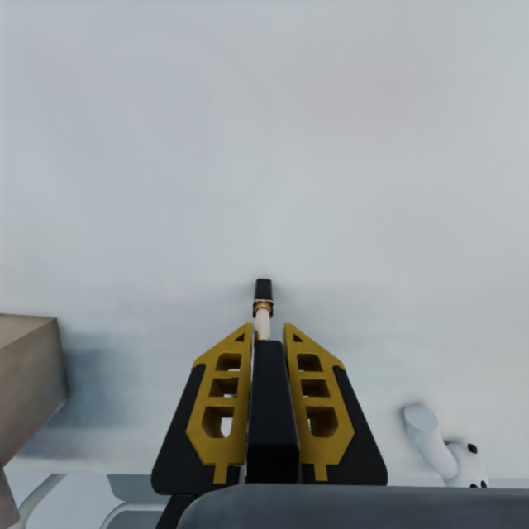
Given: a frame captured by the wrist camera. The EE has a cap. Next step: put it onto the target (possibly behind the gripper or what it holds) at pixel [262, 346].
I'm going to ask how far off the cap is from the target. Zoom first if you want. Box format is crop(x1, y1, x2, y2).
crop(230, 330, 330, 430)
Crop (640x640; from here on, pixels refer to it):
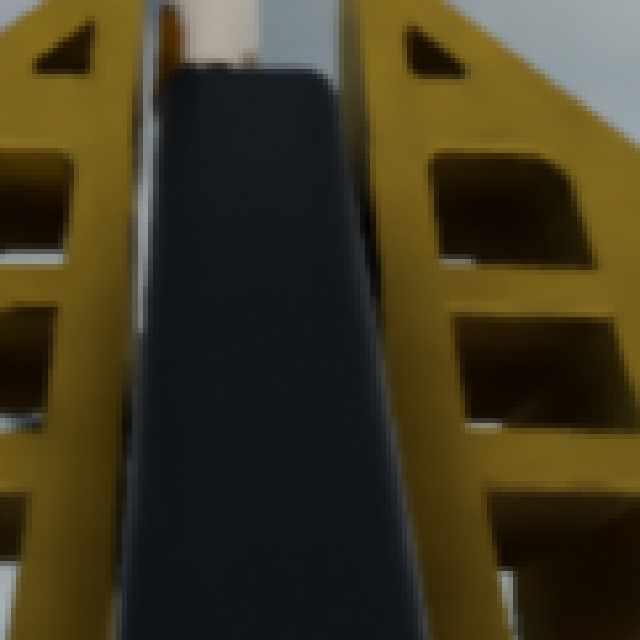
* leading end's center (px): [246, 149]
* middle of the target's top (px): [206, 107]
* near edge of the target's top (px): [206, 60]
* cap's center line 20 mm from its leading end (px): [253, 325]
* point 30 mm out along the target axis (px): [199, 444]
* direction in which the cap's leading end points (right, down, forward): [-0.01, -0.15, 0.99]
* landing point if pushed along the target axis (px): [246, 139]
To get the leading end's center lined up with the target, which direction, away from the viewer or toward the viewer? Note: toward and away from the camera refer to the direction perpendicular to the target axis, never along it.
toward
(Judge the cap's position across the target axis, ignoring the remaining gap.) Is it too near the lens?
No
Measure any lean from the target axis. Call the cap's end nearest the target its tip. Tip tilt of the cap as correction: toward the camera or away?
As correction, the tip should be tilted 8° toward the camera.
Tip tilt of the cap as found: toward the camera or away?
As found, the tip is tilted 8° away from the camera.
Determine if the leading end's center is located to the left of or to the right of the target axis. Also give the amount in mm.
right, 3 mm
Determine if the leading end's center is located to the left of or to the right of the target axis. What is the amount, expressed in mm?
right, 3 mm
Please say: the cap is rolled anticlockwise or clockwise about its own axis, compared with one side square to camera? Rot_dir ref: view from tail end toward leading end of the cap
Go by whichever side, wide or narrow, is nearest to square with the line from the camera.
clockwise
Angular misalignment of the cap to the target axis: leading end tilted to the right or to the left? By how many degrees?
left, 1 degree
